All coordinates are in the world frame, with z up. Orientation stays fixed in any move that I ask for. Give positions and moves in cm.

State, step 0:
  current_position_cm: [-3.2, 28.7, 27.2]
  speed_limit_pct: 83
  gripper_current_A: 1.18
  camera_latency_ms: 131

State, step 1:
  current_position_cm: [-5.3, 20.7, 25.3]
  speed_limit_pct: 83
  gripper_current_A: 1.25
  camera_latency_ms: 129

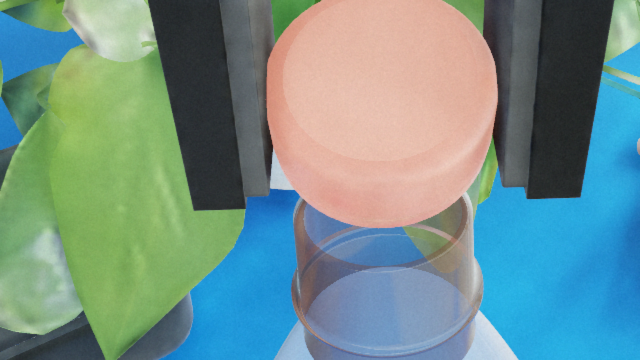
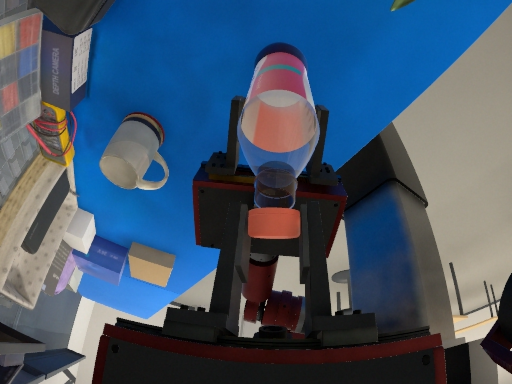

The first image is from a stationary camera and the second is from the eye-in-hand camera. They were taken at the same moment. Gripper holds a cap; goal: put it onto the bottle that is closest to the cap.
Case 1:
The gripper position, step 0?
[-3.2, 28.7, 27.2]
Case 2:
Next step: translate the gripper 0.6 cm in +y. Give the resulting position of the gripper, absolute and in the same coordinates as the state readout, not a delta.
[-5.3, 21.3, 25.3]
